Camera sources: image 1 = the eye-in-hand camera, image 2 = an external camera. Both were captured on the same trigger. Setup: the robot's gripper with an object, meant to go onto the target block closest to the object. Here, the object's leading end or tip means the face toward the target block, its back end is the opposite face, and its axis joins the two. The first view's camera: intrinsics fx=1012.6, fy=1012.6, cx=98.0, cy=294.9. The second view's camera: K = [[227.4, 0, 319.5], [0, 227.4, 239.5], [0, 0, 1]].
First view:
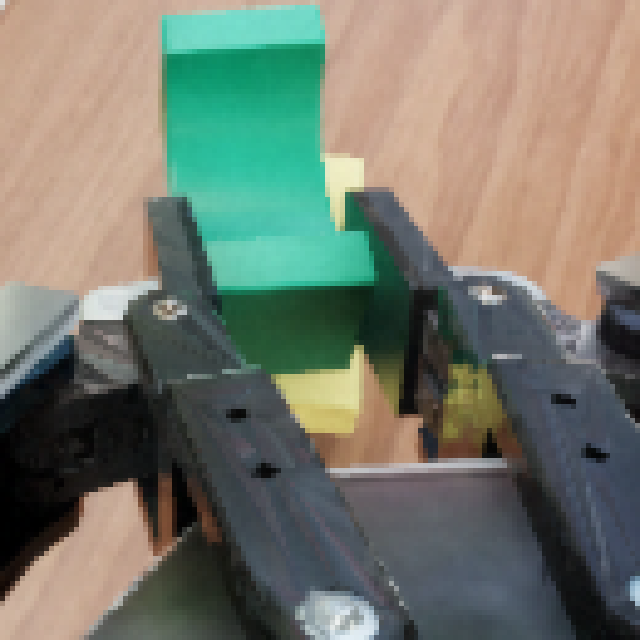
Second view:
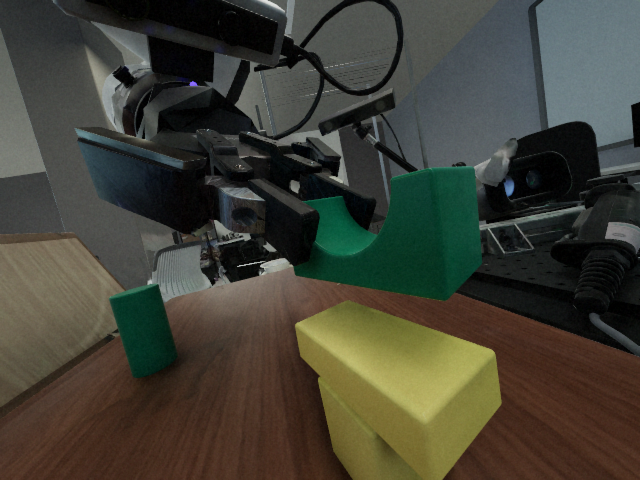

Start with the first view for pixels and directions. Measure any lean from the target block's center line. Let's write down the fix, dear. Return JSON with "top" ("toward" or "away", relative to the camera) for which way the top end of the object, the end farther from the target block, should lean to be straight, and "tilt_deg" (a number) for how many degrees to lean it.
{"top": "toward", "tilt_deg": 2}
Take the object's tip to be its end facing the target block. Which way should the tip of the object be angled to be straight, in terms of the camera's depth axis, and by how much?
Away from the camera, 2°
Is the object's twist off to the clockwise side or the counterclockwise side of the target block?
counterclockwise
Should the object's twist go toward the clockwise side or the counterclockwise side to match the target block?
clockwise
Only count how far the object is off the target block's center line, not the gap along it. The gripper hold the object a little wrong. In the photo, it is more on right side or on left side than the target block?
Left side
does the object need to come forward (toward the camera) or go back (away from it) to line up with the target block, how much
back, 5.5 mm
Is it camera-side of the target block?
Yes.
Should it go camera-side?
No.
